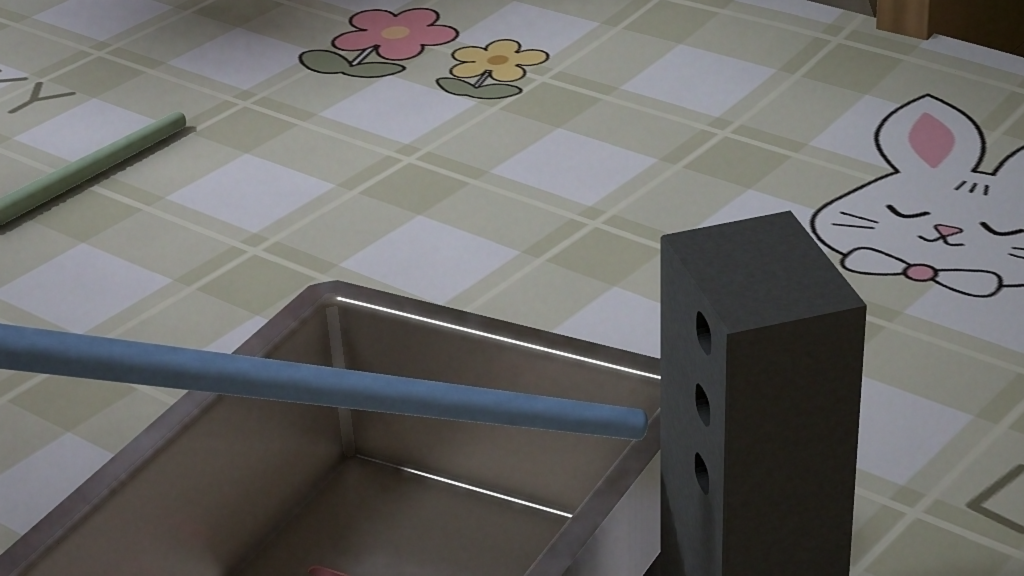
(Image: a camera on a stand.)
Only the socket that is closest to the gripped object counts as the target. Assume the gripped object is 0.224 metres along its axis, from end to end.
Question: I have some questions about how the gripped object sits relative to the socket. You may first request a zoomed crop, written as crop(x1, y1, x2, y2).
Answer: crop(510, 290, 780, 560)
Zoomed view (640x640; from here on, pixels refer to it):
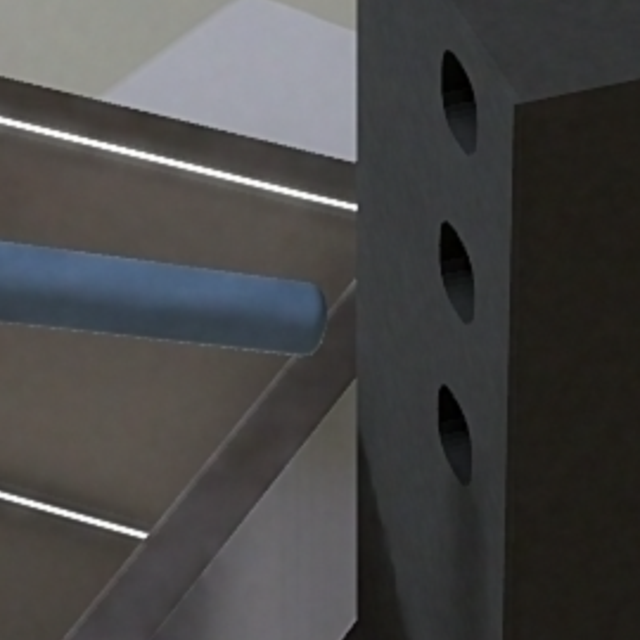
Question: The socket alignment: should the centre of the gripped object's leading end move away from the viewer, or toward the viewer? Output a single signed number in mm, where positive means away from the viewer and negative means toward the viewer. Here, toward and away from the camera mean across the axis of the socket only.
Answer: -2
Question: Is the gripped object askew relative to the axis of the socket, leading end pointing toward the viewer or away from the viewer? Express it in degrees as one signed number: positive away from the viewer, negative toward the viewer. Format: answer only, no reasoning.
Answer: 0
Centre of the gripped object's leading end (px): (322, 321)
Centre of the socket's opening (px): (456, 273)
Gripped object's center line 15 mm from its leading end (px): (122, 296)
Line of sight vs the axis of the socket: 73°
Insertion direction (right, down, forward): [0.96, -0.19, 0.22]
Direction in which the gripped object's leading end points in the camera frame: [0.98, 0.13, 0.18]
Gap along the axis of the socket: 10 mm
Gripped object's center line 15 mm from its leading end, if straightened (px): (126, 363)
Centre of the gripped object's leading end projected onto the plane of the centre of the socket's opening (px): (453, 293)
